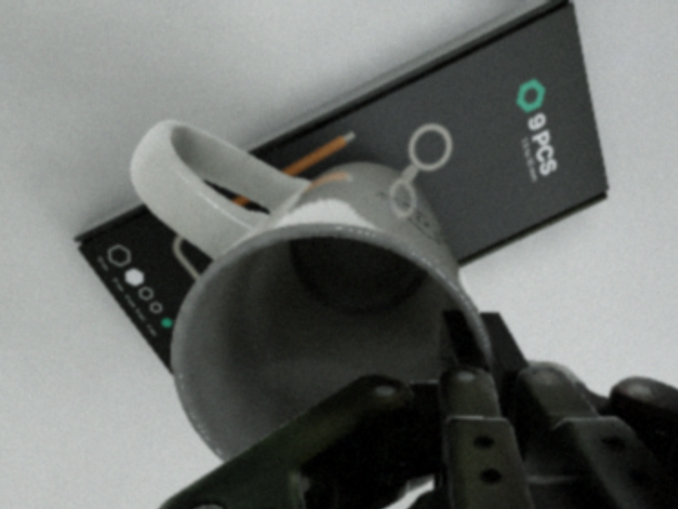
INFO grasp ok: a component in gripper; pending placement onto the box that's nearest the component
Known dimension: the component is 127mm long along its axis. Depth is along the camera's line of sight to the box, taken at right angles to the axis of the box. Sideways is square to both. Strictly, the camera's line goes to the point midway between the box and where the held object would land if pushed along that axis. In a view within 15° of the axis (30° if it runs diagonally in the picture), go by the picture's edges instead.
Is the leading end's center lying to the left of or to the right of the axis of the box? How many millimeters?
4 mm left
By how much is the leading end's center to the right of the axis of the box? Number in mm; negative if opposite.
-4
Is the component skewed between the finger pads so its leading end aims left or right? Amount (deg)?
4° right
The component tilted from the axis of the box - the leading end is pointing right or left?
Right
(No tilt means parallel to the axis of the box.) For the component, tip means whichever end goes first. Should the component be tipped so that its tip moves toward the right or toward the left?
Its tip should move toward the left.
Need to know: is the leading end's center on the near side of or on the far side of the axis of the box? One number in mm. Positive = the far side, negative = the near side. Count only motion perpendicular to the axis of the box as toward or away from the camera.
+4
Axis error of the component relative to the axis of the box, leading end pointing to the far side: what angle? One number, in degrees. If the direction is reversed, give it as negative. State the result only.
+9
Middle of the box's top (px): (357, 217)
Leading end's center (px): (362, 241)
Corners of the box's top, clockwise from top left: (75, 248), (575, 0), (610, 190), (183, 392)
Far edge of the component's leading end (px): (396, 304)
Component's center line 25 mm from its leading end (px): (358, 258)
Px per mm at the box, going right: 2.1
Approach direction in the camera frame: [-0.17, -0.49, 0.86]
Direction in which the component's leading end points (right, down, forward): [0.08, -0.46, 0.89]
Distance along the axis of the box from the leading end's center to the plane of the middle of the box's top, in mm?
Unclear at this size: about 13 to 42 mm. A closer look would settle it.
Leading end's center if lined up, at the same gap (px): (364, 229)
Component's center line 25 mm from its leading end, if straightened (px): (372, 260)
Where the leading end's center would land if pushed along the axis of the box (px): (355, 229)
